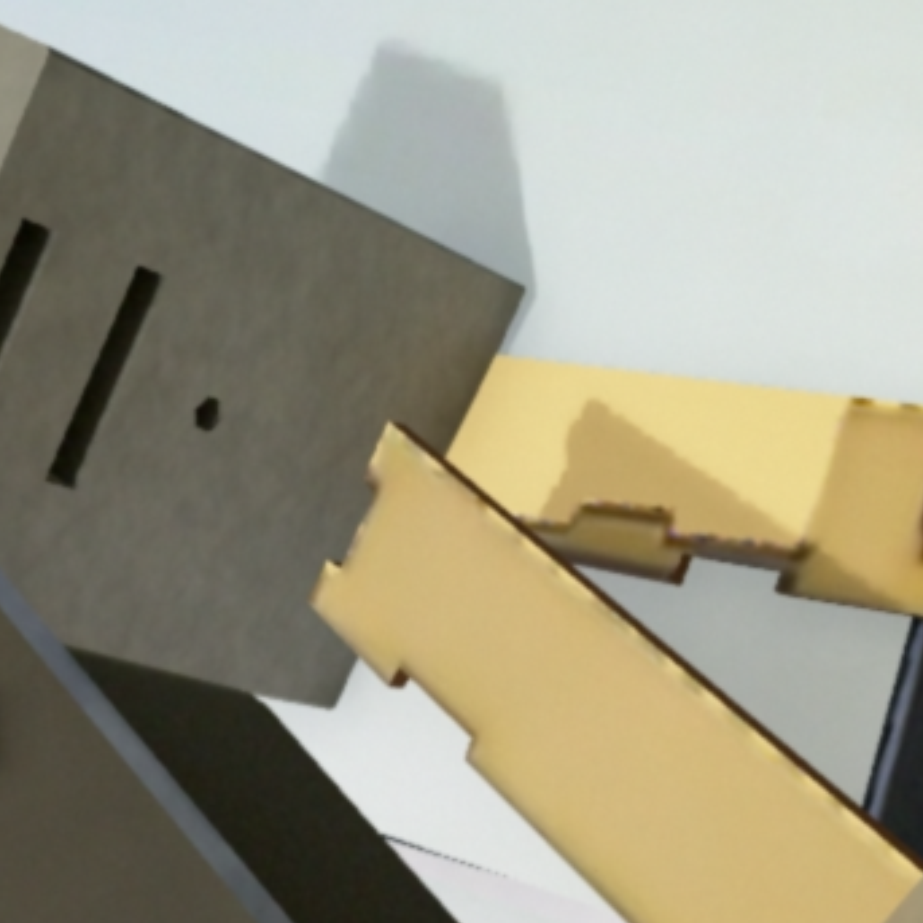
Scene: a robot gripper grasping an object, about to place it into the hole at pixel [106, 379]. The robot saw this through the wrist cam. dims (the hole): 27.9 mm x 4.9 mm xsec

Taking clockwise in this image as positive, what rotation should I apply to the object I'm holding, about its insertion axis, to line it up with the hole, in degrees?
+9°
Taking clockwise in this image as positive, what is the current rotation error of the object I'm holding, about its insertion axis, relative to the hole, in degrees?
-9°
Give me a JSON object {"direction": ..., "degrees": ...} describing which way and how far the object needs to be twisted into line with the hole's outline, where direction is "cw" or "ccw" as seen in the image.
{"direction": "cw", "degrees": 9}
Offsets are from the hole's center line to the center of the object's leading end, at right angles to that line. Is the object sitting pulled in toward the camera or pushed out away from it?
Pushed out away from the camera, 19.3 mm.
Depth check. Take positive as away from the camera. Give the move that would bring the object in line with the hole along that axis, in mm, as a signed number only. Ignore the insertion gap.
-19.3
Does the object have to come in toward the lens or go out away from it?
in
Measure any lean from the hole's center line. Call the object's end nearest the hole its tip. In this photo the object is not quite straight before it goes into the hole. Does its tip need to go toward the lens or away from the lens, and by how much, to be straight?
Toward the lens, 4°
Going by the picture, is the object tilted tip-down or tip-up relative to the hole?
tip-up
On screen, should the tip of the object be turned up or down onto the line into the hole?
down
